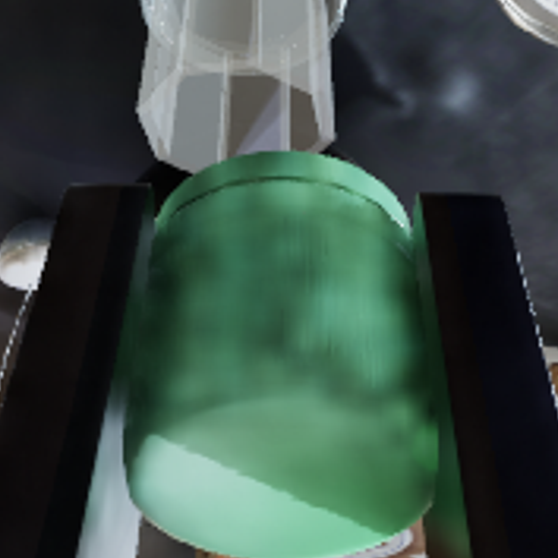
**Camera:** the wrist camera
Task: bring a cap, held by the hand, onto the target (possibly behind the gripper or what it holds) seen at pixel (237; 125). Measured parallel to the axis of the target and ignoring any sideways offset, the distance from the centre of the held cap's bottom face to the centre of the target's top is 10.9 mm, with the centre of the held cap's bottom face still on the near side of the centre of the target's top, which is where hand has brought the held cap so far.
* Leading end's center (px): (282, 244)
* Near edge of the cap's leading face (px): (286, 148)
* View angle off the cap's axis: 48.8°
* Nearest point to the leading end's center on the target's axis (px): (232, 218)
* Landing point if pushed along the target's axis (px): (282, 153)
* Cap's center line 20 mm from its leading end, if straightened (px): (282, 470)
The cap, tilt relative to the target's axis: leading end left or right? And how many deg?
Right, 0.6°
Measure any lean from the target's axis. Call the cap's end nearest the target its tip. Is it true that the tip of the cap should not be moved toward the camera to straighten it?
No
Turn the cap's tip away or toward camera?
toward
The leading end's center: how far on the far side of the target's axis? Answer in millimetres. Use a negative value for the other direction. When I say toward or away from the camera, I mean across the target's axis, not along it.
4.3
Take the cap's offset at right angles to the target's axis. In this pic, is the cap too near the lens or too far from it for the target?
Too far
